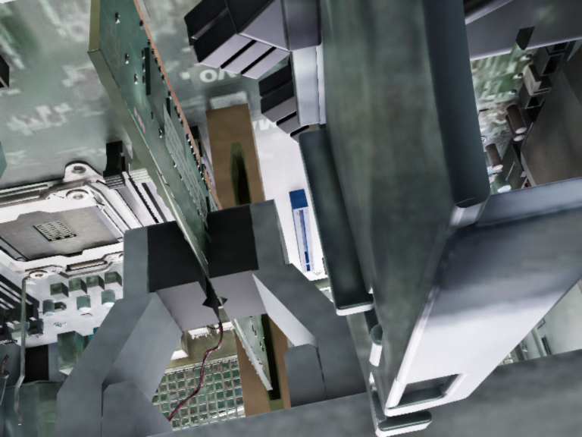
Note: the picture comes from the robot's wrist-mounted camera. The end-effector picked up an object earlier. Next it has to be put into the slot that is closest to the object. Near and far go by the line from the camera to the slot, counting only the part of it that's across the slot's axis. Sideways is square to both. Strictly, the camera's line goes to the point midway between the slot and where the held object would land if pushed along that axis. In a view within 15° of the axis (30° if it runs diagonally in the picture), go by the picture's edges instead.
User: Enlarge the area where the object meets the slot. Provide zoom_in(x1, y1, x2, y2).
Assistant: zoom_in(40, 77, 400, 437)
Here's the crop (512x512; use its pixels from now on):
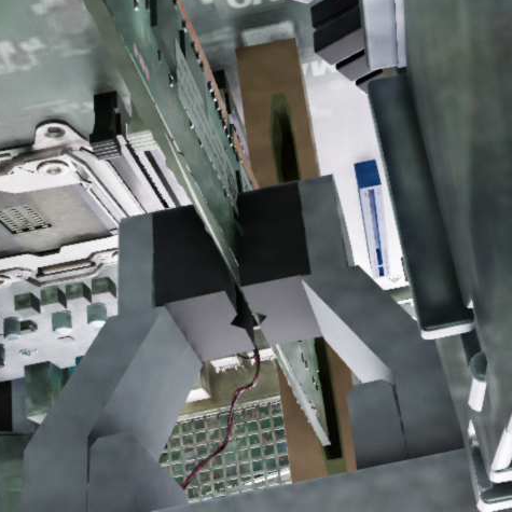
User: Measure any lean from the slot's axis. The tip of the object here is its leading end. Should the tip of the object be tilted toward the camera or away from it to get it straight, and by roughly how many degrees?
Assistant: Away from the camera, 7.6°
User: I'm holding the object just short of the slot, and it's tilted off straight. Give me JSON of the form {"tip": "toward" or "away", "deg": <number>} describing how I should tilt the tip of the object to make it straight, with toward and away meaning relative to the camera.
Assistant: {"tip": "away", "deg": 7.6}
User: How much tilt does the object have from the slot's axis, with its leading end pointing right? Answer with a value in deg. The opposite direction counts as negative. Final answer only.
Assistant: 0.0
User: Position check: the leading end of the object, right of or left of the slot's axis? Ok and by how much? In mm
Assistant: 0 mm
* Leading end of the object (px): (317, 377)
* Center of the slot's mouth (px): (319, 384)
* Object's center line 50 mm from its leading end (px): (267, 269)
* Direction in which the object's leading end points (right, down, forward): [0.13, 0.53, 0.84]
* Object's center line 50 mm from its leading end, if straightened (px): (282, 301)
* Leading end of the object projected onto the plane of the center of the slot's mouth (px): (319, 382)
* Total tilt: 7.6 deg
